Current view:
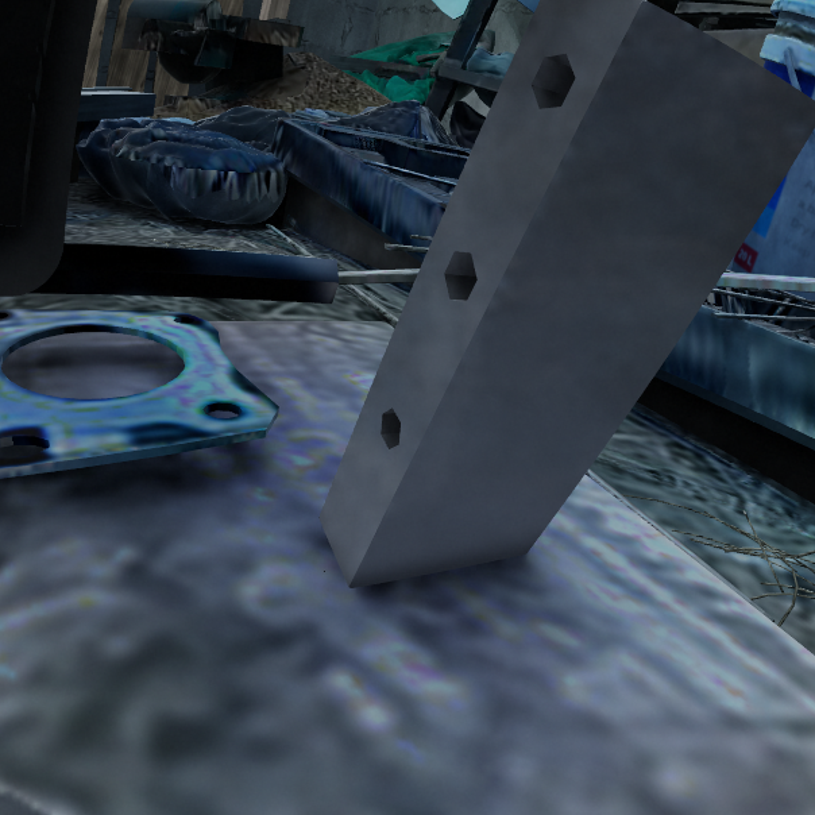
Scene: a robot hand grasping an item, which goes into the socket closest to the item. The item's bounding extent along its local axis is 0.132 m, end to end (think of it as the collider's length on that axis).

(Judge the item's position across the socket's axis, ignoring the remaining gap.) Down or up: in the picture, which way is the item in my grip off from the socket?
down

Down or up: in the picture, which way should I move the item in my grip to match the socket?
up

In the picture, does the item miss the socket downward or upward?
It misses downward in the picture.

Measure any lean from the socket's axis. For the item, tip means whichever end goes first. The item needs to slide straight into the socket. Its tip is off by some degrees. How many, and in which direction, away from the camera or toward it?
3 degrees, toward the camera.

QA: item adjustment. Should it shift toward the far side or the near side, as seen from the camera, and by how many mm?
Near side, 1 mm

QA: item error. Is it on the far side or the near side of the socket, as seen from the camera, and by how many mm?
Far side, 1 mm
